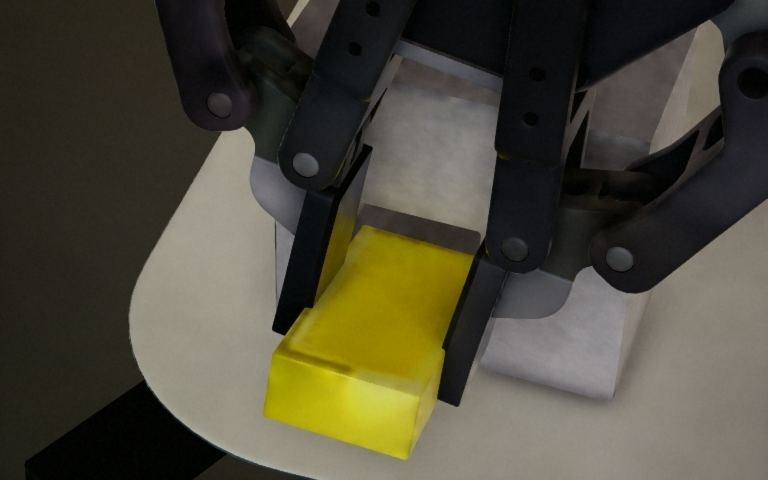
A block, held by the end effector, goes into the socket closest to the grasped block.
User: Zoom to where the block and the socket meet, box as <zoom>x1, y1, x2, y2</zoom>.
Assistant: <zoom>230, 30, 680, 480</zoom>
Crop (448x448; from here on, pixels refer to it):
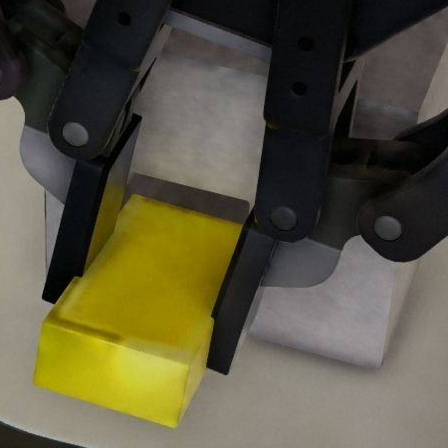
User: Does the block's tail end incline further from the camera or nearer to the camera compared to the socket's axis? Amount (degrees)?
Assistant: 15 degrees nearer
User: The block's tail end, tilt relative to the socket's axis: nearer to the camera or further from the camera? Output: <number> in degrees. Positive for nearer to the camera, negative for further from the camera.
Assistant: 15
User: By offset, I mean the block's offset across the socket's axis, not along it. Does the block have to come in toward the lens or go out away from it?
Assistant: in
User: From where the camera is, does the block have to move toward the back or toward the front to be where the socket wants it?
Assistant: front
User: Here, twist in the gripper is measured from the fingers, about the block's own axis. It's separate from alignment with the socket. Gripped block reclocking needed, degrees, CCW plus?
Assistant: -6°
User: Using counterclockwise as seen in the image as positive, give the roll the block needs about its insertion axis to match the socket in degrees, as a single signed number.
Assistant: 4
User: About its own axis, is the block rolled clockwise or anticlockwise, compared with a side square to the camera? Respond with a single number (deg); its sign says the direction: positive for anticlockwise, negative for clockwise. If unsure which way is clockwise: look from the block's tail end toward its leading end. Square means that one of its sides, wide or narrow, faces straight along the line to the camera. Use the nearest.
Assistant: 17
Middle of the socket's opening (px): (174, 215)
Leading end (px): (191, 240)
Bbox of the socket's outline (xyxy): [103, 164, 249, 264]
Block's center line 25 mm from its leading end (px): (159, 292)
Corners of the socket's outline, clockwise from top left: (104, 164), (249, 201), (244, 264), (103, 228)
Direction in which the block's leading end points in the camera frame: [0.27, -0.41, 0.87]
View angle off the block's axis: 30 degrees
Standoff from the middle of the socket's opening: 3.9 mm
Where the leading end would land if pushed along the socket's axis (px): (197, 229)
